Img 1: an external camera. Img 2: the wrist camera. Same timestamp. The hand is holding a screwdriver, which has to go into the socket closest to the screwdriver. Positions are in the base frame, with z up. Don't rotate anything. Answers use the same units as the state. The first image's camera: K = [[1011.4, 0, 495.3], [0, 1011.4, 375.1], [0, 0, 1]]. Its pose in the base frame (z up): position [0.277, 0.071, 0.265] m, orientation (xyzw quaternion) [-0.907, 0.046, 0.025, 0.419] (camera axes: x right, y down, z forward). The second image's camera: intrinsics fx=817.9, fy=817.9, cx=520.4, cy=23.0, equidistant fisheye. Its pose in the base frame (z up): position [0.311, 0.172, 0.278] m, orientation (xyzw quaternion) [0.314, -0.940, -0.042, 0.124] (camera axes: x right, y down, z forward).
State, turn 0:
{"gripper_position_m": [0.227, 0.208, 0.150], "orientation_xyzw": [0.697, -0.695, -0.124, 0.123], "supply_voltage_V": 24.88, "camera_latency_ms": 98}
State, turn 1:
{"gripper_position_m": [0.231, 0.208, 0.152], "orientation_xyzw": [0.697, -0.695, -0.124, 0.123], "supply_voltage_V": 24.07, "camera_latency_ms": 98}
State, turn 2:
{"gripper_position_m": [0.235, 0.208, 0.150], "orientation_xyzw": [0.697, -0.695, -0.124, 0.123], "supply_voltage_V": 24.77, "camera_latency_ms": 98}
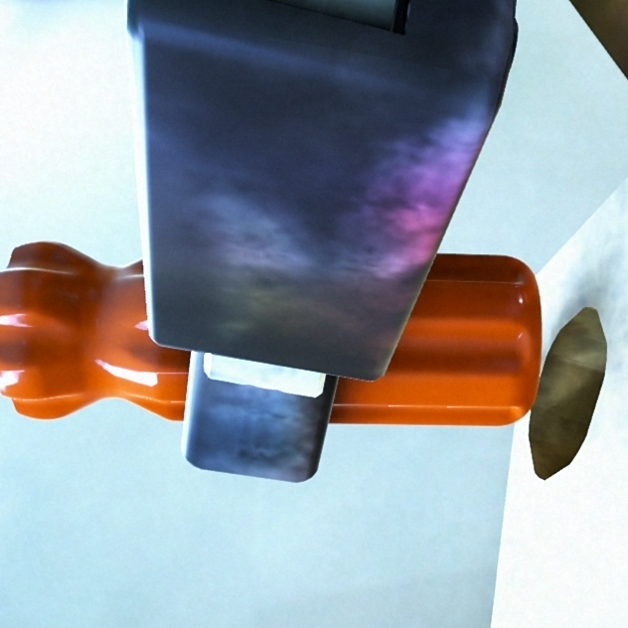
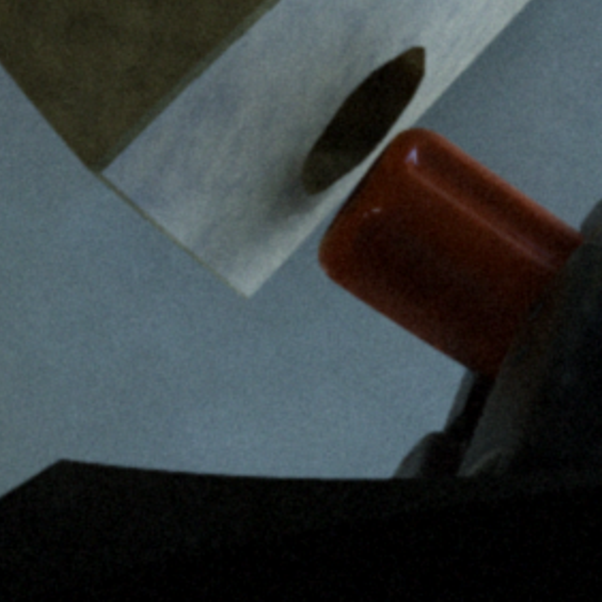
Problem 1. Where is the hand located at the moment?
[0.235, 0.208, 0.150]
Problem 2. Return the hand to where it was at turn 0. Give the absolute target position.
[0.227, 0.208, 0.150]
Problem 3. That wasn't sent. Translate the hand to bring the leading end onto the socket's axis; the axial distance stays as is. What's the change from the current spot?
[-0.001, -0.009, -0.002]
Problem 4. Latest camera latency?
98 ms
